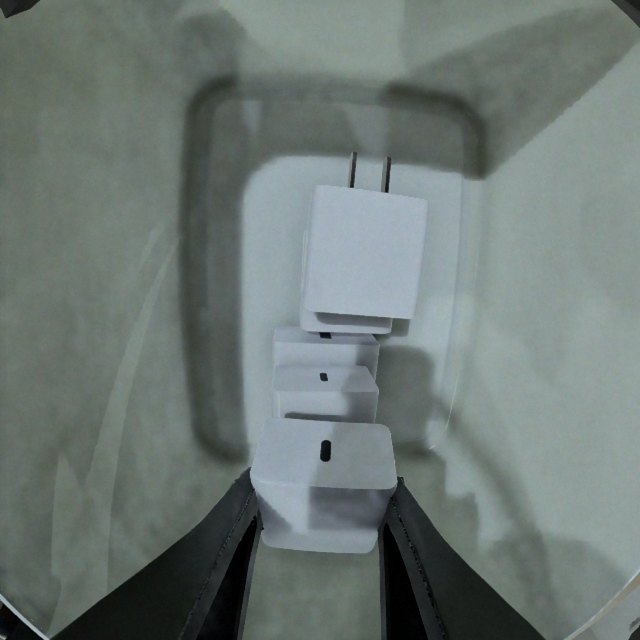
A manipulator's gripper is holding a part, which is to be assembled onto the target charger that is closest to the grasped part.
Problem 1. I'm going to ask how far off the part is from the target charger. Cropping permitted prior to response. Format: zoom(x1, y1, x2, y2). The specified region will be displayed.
zoom(210, 340, 410, 540)
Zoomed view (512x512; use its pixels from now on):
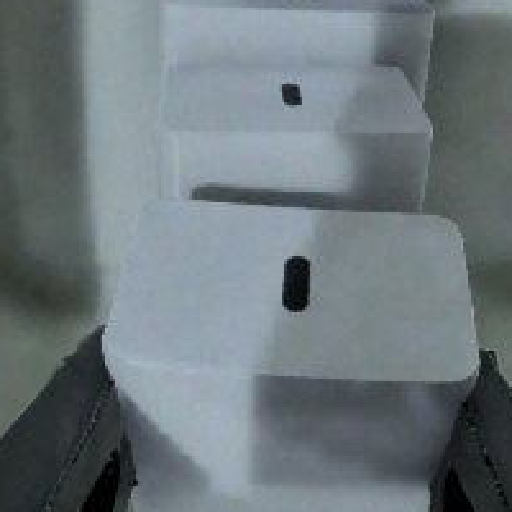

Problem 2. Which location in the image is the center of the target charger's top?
(292, 257)

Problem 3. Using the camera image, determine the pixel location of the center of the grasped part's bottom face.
(292, 314)

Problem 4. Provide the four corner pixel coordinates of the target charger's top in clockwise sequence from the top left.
(162, 131), (431, 131), (400, 355), (168, 360)

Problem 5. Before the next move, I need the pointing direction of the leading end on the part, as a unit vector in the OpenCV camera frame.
[0.06, -0.42, 0.90]

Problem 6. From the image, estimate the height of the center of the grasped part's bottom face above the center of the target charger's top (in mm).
13.1 mm

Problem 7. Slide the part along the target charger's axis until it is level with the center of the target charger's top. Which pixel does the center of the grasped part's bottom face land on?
(284, 260)

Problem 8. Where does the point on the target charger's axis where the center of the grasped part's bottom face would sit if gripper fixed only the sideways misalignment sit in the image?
(300, 310)

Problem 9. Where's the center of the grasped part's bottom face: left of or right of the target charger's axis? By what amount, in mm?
Left, 1.1 mm

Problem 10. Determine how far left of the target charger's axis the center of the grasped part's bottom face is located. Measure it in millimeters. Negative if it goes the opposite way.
1.1

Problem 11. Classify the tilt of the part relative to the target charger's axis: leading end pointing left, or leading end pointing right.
Right

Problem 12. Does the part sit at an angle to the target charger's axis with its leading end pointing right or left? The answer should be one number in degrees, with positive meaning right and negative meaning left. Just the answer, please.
9

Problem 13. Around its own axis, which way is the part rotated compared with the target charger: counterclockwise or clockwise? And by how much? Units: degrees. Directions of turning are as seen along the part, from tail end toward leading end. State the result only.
0 deg

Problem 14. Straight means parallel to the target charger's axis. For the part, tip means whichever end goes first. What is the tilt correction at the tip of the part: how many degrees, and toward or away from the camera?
10° away from the camera

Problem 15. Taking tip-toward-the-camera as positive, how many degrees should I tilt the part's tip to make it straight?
-10 degrees
